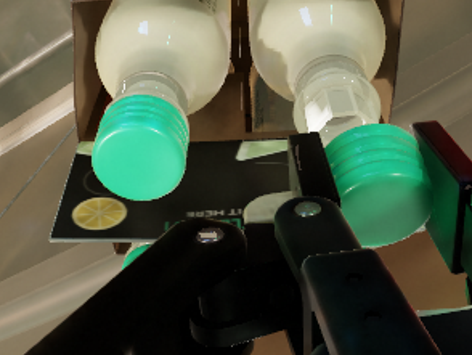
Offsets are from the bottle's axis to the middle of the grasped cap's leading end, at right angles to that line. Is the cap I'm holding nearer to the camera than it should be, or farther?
It's nearer than it should be.

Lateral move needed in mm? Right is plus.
-4.3 mm

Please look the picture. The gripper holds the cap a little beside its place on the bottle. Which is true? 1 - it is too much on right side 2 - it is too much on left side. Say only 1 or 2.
1

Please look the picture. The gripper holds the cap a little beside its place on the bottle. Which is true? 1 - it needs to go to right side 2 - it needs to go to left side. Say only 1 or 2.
2

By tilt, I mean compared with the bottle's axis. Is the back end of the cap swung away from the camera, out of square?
Yes

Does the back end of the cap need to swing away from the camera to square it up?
No
